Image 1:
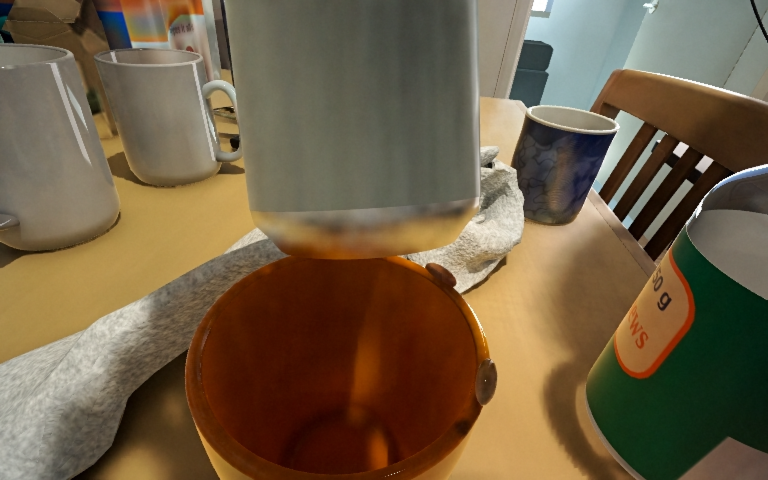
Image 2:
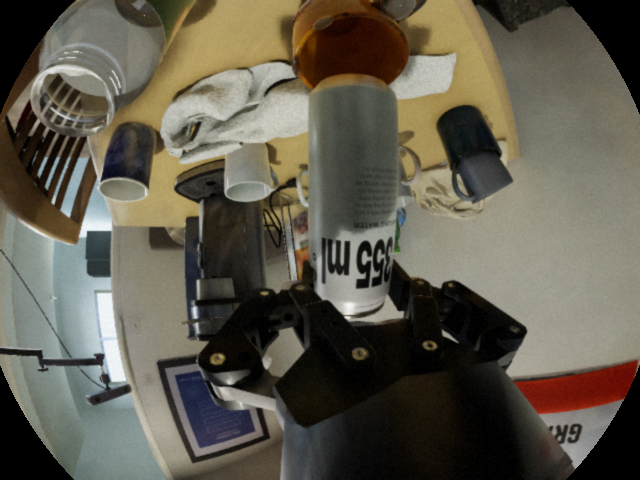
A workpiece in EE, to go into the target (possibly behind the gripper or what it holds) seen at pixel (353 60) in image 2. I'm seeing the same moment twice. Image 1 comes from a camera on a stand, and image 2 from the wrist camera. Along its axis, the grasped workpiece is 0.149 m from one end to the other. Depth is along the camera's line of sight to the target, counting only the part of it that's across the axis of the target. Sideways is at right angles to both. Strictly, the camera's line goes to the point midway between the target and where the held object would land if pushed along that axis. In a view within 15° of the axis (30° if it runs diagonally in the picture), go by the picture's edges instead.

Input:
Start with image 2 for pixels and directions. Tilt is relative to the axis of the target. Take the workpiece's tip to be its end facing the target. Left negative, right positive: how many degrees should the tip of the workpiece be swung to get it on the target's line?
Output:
-16°

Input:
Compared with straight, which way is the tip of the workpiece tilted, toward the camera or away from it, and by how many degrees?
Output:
Toward the camera, 21°

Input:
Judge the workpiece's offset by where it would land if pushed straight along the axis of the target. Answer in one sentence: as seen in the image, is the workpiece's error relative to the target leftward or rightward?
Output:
Its error is leftward.

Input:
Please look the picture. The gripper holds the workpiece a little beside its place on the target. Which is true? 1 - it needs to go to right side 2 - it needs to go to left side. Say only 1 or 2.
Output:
1

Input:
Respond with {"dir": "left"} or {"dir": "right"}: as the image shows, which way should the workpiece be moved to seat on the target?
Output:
{"dir": "right"}
